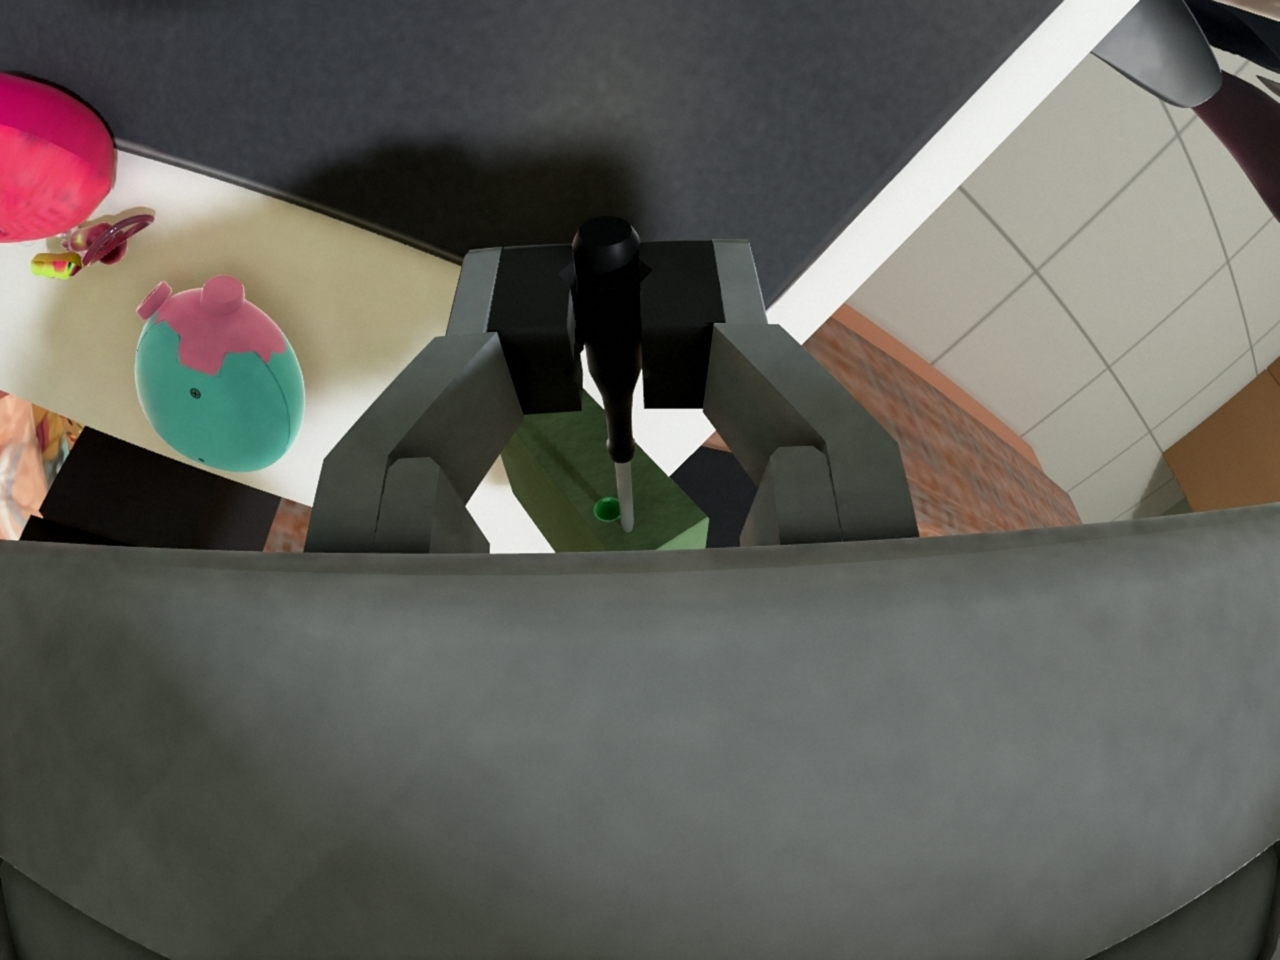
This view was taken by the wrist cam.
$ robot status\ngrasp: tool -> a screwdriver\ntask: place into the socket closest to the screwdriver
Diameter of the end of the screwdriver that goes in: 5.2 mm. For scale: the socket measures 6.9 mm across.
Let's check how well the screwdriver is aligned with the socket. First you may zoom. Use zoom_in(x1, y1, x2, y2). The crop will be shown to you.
zoom_in(530, 470, 710, 650)
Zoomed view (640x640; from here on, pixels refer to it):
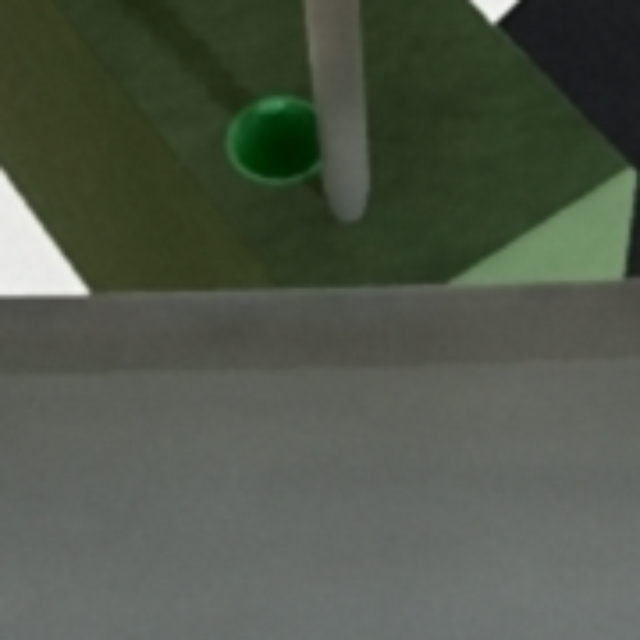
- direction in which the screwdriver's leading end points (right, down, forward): [0.02, 0.50, 0.86]
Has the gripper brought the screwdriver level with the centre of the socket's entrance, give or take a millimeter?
yes
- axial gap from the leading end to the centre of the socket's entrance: 0.1 mm
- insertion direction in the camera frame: [0.02, 0.61, 0.79]
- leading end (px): (348, 216)
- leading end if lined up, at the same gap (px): (279, 139)
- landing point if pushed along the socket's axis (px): (349, 217)
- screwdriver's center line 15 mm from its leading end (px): (340, 116)
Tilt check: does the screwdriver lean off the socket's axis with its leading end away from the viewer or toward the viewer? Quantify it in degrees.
8° away
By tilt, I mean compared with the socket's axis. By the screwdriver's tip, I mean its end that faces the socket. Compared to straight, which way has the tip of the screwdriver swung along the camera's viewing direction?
Away from the camera
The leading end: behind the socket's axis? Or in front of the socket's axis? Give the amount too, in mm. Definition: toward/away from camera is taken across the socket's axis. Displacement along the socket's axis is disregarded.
7.2 mm in front
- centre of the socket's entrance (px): (279, 139)
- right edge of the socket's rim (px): (327, 134)
